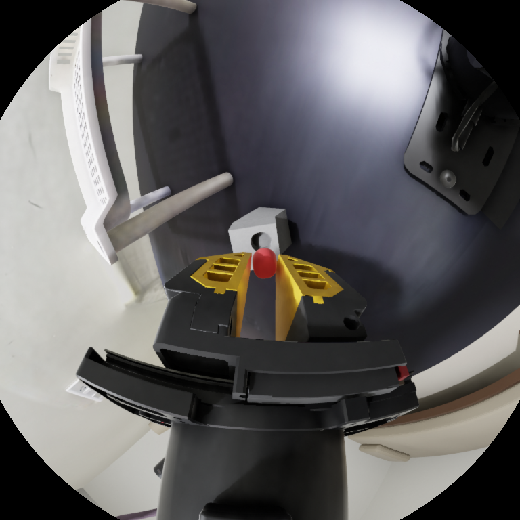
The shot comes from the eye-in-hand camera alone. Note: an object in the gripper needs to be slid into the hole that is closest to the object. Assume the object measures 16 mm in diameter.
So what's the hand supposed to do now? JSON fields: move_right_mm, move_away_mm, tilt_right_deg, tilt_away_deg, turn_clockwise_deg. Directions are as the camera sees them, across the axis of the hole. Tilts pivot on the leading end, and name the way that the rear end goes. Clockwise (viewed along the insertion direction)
{"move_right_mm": -3.0, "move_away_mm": 0.5, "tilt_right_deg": -1, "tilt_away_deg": 2, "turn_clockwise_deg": 0}
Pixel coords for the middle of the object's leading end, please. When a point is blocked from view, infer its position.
(264, 258)
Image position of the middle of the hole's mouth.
(261, 242)
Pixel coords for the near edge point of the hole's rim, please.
(261, 231)
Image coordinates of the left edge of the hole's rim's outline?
(250, 241)
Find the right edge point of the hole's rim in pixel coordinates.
(272, 242)
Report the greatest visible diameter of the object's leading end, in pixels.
24 px
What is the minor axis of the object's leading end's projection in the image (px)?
22 px
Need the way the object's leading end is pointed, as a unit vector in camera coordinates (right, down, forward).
[0.01, -0.39, 0.92]
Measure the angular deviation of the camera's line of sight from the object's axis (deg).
23°
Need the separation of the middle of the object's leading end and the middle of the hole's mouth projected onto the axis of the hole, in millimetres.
33.7 mm
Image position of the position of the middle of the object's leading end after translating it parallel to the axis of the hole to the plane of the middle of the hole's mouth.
(264, 241)
